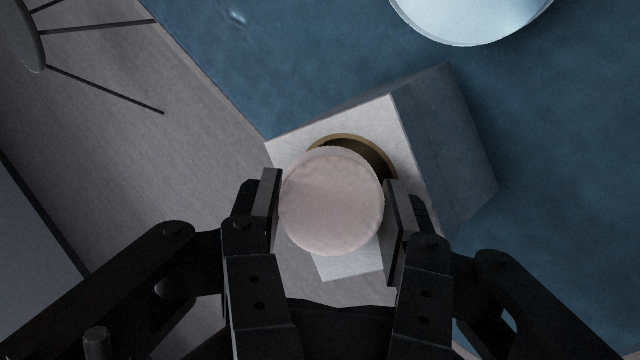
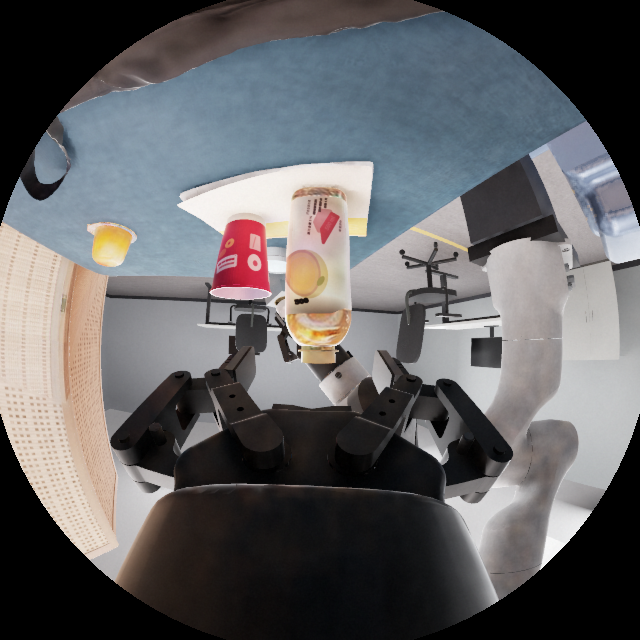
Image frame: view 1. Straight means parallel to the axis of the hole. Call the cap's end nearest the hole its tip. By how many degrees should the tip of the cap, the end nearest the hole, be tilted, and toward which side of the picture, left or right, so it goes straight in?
22.8° to the right

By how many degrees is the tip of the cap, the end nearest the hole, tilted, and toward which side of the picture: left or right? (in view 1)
22.8° to the left

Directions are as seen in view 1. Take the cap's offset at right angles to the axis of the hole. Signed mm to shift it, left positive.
-3.5 mm

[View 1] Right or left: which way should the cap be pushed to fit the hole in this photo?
It should be pushed to the right.

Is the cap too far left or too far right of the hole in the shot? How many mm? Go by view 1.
Left, 3.5 mm
